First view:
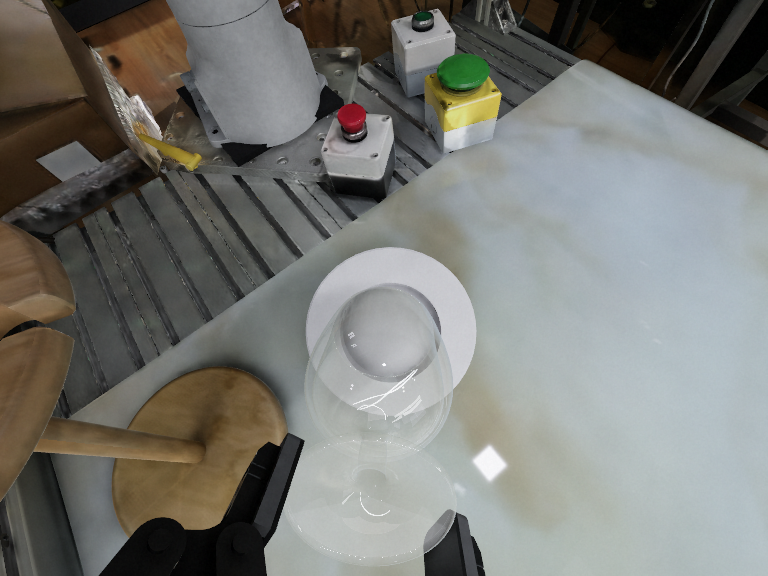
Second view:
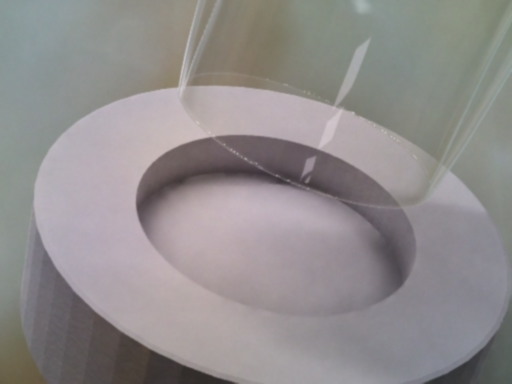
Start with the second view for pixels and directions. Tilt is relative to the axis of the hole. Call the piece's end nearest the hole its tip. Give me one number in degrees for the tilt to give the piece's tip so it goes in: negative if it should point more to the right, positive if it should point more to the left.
-8°
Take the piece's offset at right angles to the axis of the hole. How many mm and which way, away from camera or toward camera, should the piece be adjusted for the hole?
8.0 mm away from the camera.
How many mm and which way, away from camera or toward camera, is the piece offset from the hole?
8.0 mm toward the camera.
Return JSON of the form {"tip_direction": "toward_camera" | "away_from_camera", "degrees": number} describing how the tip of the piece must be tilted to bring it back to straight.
{"tip_direction": "away_from_camera", "degrees": 13}
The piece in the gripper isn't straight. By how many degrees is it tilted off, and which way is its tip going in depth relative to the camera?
13°, tip toward the camera
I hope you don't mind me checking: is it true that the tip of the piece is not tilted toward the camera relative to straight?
No
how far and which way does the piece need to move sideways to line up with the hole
1.7 mm left
